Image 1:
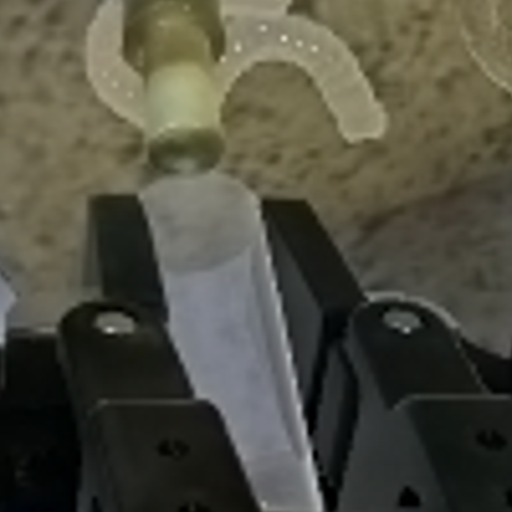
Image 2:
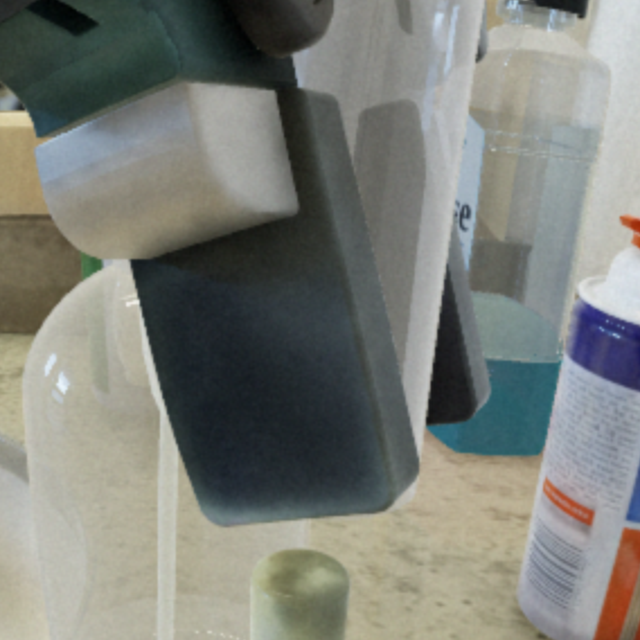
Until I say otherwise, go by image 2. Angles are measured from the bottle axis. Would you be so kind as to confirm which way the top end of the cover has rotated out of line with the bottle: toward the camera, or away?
Away
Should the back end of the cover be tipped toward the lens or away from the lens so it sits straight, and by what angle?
Toward the lens, 3.7°
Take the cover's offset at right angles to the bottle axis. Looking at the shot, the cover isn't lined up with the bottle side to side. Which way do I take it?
Left
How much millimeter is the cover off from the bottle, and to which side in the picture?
1.8 mm to the right
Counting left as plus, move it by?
1.8 mm
